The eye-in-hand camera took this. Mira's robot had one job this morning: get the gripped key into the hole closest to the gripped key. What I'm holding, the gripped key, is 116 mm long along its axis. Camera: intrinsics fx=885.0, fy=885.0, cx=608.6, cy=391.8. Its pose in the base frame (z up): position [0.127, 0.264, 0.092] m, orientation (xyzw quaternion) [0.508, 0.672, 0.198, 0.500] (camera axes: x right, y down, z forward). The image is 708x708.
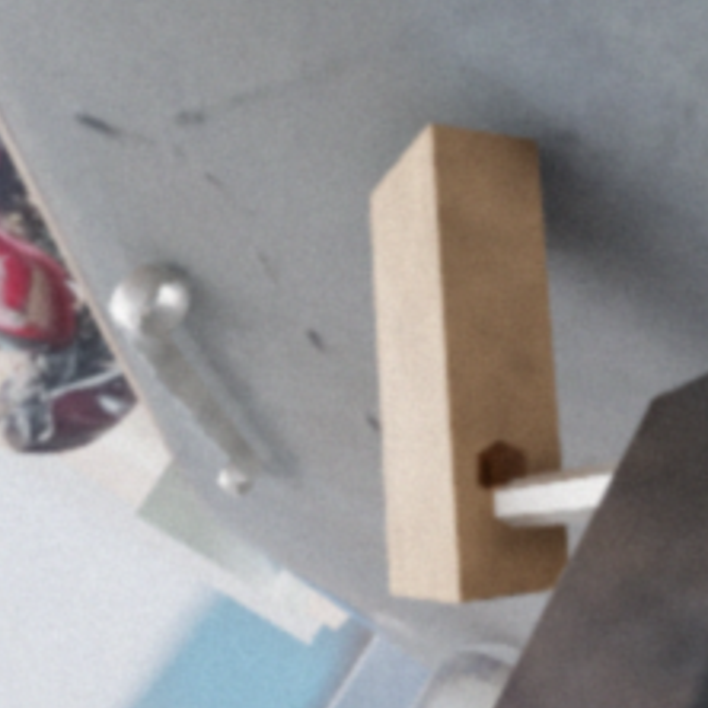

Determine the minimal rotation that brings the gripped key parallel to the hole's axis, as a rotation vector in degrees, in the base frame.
[0, 0, -1]
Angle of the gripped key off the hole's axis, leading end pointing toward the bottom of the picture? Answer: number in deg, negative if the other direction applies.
1
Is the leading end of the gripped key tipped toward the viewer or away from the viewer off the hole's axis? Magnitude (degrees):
0°
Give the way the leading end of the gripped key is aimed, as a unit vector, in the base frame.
[0.81, -0.58, 0.01]
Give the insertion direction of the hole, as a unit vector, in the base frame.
[0.81, -0.59, 0.00]
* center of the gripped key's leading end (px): [513, 503]
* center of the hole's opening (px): [501, 468]
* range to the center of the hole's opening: 14.0 cm
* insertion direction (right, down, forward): [-0.51, 0.15, 0.85]
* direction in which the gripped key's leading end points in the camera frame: [-0.50, 0.17, 0.85]
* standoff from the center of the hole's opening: 3.3 mm
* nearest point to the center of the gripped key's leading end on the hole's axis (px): [510, 466]
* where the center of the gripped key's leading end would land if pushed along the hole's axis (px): [504, 504]
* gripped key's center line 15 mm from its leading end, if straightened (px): [558, 498]
